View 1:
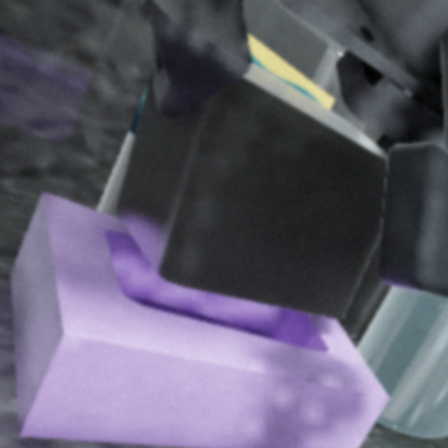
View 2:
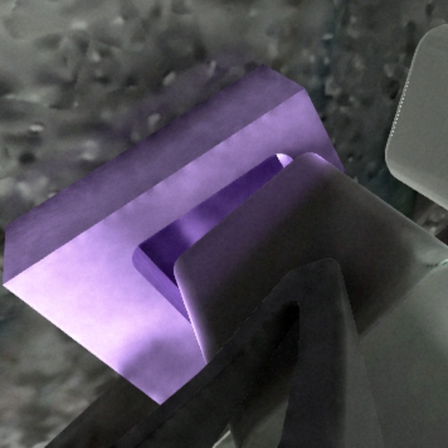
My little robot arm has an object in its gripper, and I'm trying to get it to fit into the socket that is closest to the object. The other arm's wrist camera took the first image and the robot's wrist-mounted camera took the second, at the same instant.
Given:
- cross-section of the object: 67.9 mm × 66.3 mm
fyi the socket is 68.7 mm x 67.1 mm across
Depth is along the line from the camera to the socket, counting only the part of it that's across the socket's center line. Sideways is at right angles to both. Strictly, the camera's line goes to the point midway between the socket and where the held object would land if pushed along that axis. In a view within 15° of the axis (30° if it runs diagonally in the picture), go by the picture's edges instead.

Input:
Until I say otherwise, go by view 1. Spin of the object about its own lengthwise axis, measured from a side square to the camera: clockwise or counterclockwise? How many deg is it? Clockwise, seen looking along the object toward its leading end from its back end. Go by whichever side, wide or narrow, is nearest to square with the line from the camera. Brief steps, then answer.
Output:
Across its leading end, its midline runs from (134, 242) to (320, 290)
Square to the camera, that would run from (134, 230) to (326, 301)
So it's rolled about 22° counterclockwise
So: counterclockwise, 22°
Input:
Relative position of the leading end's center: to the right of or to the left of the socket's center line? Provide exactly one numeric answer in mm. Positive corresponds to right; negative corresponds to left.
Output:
0.3
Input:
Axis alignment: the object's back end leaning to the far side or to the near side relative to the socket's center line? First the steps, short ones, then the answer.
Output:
If it were straight, the object would be seen about 70° from end-on
It's seen about 68° from end-on
Its back end leans 70 - 68 = 2° to the near side, so its leading end points to the far side
So: near side
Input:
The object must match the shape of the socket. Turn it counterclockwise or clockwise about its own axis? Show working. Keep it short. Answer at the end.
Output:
Across its leading end, its midline runs from (134, 242) to (320, 290)
Matched to the socket, that would run from (132, 238) to (323, 293)
So it's rolled about 7° counterclockwise
So: clockwise
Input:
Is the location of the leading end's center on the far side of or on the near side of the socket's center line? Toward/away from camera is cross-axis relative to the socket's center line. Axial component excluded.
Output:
far side
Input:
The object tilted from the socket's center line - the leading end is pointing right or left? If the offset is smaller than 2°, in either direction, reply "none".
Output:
right
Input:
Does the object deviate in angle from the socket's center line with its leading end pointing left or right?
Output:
right
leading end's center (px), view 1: (241, 270)
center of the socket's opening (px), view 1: (227, 295)
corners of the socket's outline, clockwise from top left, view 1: (102, 225), (293, 292), (332, 355), (123, 301)
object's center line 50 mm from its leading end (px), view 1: (275, 175)
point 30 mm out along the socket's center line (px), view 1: (254, 242)
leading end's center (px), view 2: (293, 263)
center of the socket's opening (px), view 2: (254, 261)
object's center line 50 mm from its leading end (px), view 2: (351, 336)
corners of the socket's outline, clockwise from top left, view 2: (122, 255), (285, 146), (353, 265), (227, 360)
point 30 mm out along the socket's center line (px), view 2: (283, 304)
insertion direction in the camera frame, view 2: [-0.50, -0.44, 0.75]
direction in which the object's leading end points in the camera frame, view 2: [-0.46, -0.38, 0.80]
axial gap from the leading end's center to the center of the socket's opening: 10.4 mm
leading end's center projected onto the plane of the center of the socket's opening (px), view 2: (283, 250)
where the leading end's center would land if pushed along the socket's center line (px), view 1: (232, 287)
